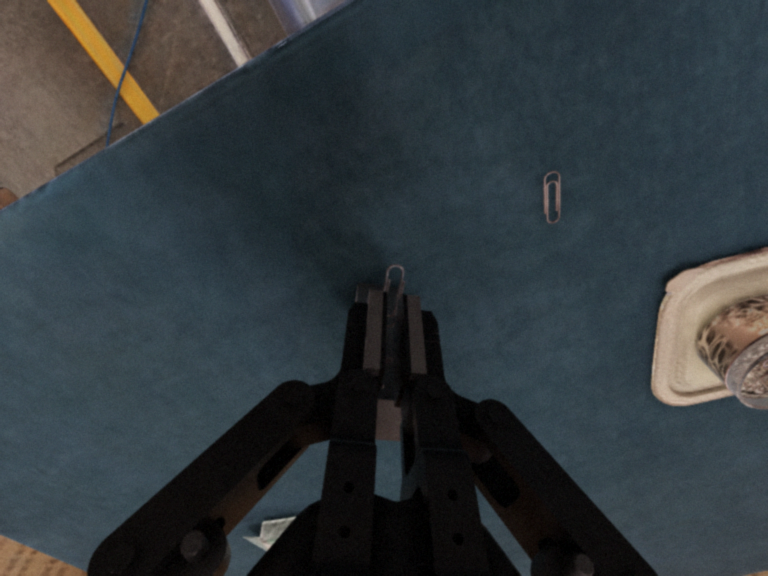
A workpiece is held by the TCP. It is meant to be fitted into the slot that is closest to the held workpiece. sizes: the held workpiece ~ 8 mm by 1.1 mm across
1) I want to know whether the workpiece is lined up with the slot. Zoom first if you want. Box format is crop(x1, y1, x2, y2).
crop(310, 260, 450, 400)
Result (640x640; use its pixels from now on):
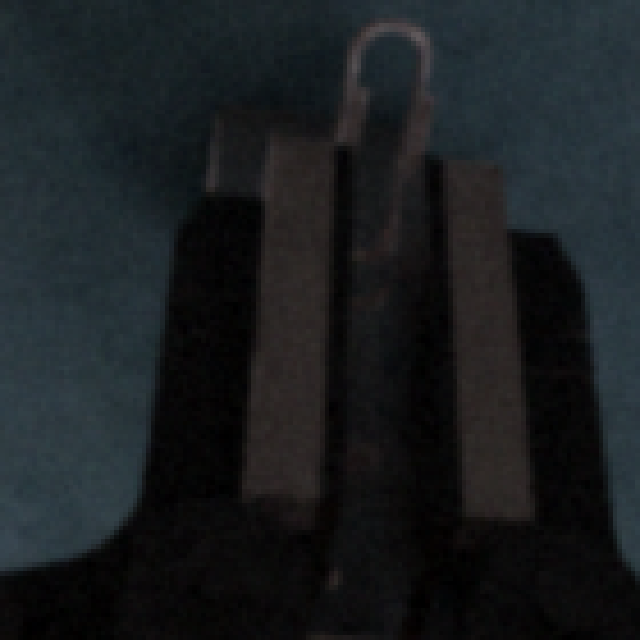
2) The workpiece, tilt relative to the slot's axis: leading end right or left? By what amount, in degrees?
Right, 2.4°
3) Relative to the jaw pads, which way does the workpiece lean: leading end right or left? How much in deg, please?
Right, 0.3°
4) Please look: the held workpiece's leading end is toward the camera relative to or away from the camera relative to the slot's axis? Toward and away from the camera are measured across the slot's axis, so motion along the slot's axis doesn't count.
Toward
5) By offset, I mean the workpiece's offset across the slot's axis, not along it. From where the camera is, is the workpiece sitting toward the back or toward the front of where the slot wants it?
front
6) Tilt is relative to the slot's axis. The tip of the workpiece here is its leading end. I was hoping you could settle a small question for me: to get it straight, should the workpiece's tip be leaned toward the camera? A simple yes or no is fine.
No
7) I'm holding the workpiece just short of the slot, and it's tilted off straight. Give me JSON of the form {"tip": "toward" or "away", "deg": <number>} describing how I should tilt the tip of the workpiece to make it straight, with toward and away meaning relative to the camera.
{"tip": "away", "deg": 7.9}
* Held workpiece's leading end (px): (351,310)
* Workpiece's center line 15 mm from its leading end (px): (377,161)
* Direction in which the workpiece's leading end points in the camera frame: [-0.15, 0.90, 0.42]
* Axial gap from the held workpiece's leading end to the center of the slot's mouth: 19.5 mm
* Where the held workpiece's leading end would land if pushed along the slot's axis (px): (316,466)
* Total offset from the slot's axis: 2.1 mm
